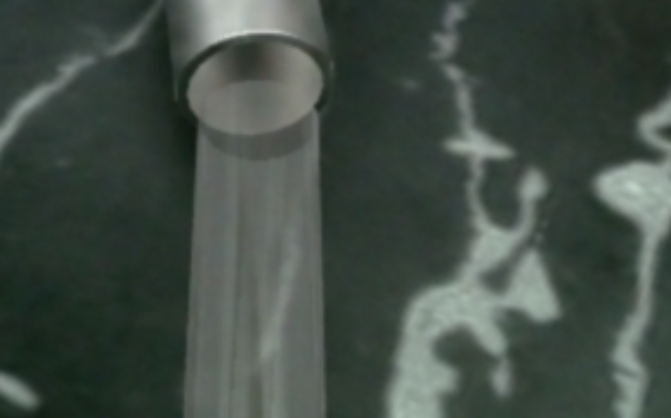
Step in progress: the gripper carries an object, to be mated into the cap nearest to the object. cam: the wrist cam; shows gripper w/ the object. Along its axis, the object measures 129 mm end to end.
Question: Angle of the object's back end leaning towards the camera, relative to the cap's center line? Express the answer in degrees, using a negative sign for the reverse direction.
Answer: 1
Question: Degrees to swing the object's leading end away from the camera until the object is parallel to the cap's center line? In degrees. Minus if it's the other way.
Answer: -1
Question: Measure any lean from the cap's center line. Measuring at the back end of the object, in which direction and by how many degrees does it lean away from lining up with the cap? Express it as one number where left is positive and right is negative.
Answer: +7°
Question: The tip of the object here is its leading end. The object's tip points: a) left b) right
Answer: b
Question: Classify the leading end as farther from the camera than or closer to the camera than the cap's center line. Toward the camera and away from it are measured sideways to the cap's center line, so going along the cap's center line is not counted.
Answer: farther
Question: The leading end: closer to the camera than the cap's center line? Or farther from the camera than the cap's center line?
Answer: farther
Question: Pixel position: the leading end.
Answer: (258, 121)
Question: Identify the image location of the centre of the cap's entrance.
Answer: (255, 89)
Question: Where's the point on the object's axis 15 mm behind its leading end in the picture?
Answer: (256, 259)
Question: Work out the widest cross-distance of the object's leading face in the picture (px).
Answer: 120
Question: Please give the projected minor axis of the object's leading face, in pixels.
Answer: 80
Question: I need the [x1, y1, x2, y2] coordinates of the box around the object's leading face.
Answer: [198, 80, 317, 159]
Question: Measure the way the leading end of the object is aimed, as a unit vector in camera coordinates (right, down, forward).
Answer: [0.00, -0.75, 0.66]
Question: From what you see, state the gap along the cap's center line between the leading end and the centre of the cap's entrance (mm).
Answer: 2
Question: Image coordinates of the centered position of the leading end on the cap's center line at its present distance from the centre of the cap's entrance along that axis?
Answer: (257, 105)
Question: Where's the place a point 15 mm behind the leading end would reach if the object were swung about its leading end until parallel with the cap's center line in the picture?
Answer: (279, 259)
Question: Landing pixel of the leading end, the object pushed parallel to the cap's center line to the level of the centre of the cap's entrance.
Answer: (256, 105)
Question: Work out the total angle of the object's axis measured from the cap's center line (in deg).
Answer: 7
